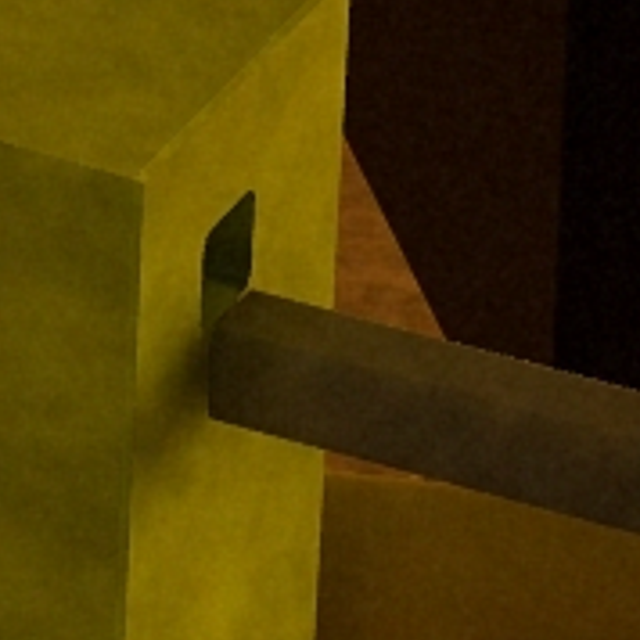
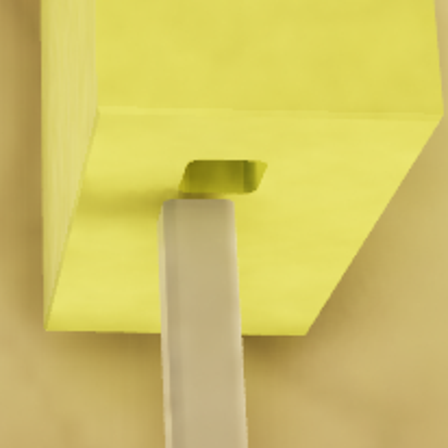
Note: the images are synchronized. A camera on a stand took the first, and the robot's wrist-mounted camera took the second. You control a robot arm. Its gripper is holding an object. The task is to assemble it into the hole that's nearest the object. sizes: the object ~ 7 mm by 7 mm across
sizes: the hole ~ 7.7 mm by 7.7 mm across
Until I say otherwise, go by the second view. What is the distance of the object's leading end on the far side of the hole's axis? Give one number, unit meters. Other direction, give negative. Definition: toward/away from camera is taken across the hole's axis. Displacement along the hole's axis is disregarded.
0.005
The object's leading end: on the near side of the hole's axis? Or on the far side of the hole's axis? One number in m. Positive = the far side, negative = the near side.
0.005
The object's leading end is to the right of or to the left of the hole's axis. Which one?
Left
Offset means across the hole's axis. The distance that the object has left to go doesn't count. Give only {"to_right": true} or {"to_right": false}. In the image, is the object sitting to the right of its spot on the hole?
{"to_right": false}
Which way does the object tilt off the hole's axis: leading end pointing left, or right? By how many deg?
0°
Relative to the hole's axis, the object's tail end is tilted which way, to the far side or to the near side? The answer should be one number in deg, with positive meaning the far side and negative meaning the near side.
-1
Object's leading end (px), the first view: [232, 354]
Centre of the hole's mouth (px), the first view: [227, 260]
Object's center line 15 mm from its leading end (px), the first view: [444, 410]
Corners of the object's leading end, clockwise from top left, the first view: [256, 282], [255, 372], [208, 426], [208, 335]
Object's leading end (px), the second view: [195, 214]
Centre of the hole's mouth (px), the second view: [222, 177]
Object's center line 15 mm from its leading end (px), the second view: [201, 356]
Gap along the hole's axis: 0.001 m
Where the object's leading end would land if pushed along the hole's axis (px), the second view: [194, 200]
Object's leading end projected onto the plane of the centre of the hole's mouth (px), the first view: [212, 348]
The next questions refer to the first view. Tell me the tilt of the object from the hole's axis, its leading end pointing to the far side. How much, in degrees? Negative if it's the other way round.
1
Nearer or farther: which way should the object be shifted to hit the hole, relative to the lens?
Nearer
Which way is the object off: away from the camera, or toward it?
away
